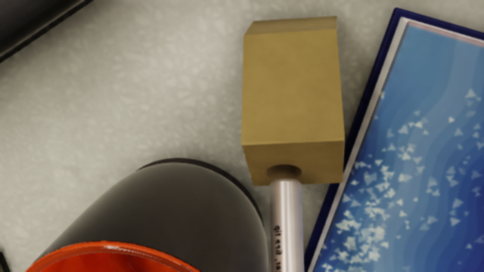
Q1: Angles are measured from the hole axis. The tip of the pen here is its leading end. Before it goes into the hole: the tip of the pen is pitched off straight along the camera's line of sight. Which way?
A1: Toward the lens
